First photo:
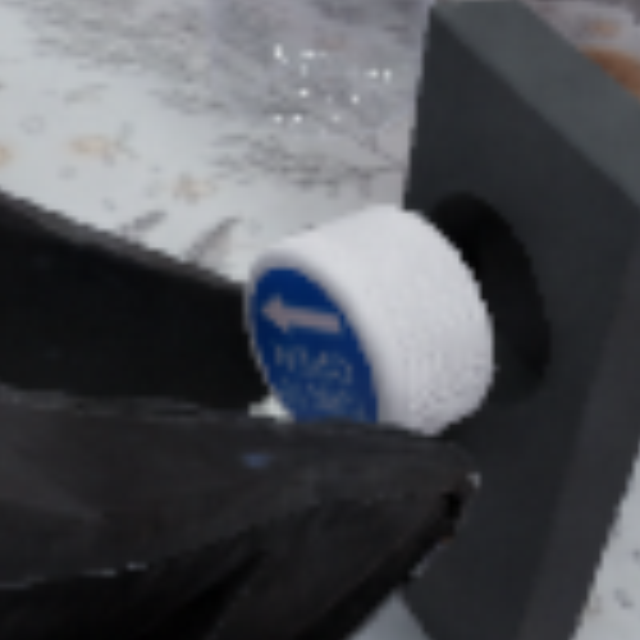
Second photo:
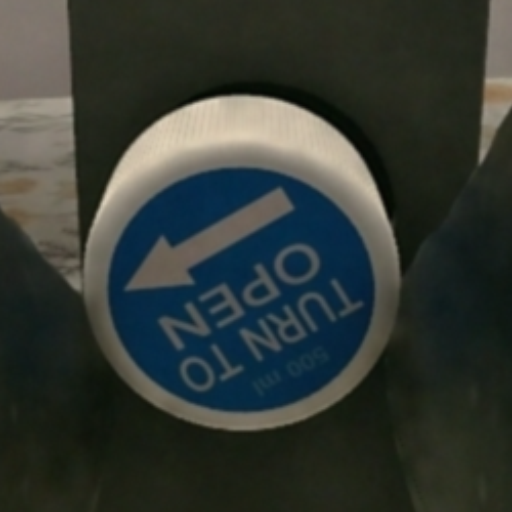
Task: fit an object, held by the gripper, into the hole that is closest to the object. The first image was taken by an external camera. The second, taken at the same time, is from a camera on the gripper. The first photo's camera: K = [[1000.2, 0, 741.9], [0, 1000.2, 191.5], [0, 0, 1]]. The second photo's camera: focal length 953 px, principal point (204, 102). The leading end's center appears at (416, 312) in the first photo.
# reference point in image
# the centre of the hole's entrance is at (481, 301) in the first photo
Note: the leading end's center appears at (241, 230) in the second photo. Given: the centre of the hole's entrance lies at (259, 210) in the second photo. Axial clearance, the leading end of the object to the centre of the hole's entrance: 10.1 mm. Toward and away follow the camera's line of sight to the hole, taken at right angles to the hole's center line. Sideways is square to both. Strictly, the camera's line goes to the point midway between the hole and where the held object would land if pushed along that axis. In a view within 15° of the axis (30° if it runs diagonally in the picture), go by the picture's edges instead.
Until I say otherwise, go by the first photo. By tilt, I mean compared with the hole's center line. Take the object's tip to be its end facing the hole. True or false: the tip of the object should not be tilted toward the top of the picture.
True
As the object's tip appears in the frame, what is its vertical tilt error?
Tip tilted up
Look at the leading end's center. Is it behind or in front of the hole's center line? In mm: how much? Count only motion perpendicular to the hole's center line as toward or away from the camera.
in front, 1.1 mm
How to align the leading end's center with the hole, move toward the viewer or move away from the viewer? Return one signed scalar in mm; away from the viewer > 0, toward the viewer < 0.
1.1
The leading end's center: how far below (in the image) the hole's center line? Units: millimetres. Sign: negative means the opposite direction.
-1.4
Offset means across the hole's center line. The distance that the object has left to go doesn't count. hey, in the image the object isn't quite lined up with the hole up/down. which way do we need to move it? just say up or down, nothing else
down
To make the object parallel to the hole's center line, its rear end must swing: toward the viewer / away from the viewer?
away
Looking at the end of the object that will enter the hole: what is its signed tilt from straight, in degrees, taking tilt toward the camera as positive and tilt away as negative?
-7.2°
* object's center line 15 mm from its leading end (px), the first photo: (315, 360)
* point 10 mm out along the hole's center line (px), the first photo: (416, 323)
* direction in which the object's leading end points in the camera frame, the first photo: [0.56, -0.30, 0.77]
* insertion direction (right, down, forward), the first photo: [0.69, -0.22, 0.69]
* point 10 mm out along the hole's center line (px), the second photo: (244, 245)
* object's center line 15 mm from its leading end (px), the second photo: (240, 291)
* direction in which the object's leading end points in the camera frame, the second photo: [0.04, -0.25, 0.97]
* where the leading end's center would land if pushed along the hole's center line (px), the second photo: (256, 196)
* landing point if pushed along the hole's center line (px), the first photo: (482, 290)
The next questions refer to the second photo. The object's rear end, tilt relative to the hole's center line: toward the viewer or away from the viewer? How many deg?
toward, 4.5 degrees
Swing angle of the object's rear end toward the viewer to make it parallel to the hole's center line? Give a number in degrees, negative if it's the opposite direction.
-4.5
